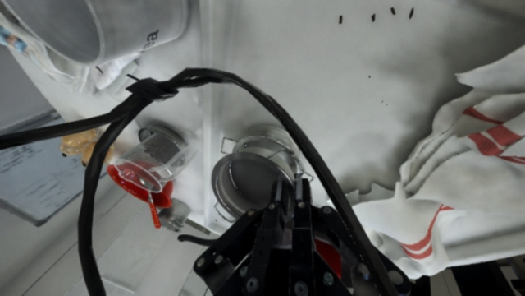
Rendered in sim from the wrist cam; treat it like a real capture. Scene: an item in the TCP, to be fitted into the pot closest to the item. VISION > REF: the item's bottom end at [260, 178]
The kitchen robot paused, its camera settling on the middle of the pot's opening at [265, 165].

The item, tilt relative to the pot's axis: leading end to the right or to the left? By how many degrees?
Right, 6.0°

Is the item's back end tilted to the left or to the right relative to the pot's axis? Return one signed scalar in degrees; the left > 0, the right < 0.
6.0

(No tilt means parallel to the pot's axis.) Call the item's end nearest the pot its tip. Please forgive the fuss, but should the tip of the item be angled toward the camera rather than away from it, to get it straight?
Yes

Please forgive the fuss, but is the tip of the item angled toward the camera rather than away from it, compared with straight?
No

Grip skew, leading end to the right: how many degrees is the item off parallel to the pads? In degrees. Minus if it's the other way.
5.8

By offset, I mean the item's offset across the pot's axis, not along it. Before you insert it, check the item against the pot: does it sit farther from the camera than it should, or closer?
Closer

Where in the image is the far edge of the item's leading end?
[250, 200]

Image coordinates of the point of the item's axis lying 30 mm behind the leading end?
[251, 193]

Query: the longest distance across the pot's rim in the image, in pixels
64 px

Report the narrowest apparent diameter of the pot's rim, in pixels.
40 px

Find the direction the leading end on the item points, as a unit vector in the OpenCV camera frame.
[0.32, -0.41, 0.86]

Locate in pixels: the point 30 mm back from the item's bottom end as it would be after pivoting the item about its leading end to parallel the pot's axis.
[251, 199]
